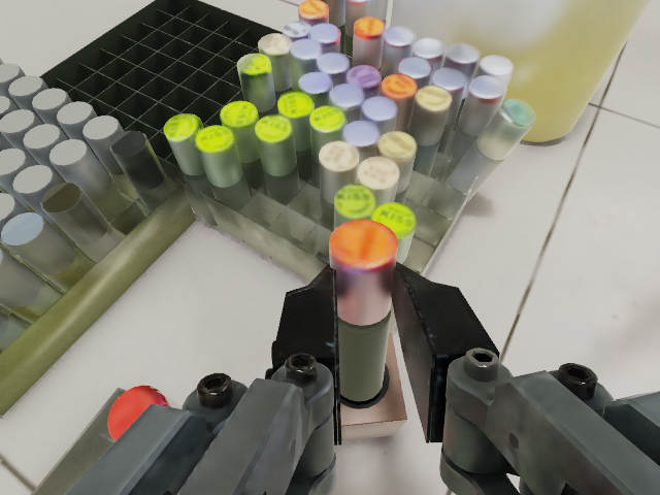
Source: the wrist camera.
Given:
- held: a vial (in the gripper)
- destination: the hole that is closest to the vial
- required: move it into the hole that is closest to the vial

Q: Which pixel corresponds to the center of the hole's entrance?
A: (358, 376)

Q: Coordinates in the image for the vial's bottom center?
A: (358, 380)

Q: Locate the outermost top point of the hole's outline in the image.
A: (357, 349)

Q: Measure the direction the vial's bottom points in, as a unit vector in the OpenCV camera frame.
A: [0.03, 0.73, 0.69]

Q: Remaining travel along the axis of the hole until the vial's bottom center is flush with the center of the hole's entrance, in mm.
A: Hard to tell from nearly end-on: probably 0 to 13 mm. A look from the side would settle it.

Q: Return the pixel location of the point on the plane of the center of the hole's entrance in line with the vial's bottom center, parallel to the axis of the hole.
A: (357, 385)

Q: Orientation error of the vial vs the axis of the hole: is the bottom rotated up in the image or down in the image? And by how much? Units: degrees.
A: Down, 15 degrees

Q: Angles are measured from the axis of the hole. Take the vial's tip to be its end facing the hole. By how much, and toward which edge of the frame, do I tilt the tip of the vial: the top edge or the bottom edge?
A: 15° toward the top edge

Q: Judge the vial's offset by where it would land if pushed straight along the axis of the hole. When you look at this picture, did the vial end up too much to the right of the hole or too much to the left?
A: left

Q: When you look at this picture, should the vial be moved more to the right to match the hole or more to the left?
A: right

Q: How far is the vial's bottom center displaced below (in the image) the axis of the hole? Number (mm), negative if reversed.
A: 4

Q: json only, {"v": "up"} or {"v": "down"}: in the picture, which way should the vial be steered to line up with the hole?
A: {"v": "up"}

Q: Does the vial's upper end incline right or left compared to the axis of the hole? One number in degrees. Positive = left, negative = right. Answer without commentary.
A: 1
